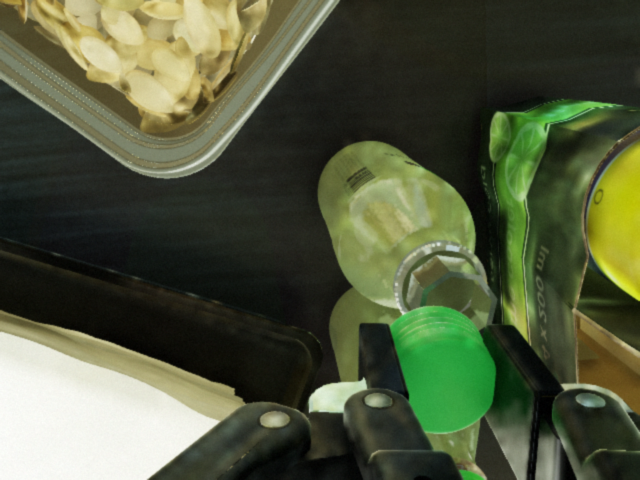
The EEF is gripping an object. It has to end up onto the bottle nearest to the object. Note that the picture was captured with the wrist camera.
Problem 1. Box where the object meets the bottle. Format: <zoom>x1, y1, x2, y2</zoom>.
<zoom>280, 190, 560, 470</zoom>
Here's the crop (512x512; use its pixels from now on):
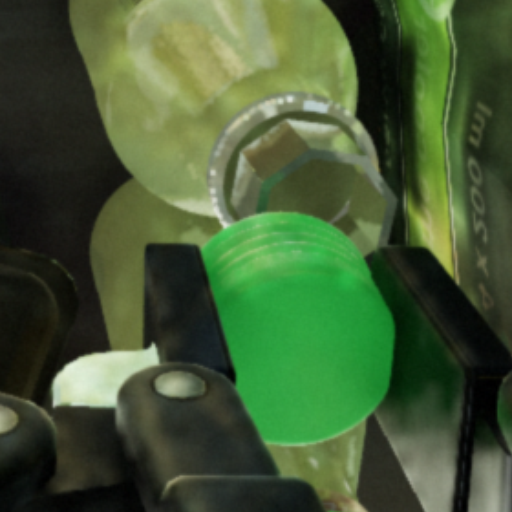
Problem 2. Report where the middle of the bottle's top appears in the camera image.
(324, 218)
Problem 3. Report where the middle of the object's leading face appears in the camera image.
(273, 294)
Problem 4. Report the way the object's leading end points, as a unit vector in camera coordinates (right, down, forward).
[-0.02, -0.30, 0.95]
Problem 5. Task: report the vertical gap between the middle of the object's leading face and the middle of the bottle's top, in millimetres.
2.5 mm
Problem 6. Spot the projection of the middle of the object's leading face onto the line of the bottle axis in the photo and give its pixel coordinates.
(329, 225)
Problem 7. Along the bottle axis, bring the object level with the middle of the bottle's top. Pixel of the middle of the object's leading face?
(269, 286)
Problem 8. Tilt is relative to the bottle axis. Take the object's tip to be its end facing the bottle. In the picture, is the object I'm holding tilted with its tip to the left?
No
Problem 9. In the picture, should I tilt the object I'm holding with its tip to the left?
Yes
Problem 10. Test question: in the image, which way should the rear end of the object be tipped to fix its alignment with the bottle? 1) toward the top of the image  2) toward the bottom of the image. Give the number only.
1
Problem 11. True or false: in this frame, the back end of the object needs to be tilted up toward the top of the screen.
True
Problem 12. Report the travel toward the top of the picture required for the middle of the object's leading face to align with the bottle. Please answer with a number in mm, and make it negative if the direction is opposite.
9.8
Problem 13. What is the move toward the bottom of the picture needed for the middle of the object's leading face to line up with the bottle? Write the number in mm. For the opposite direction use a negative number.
-9.8
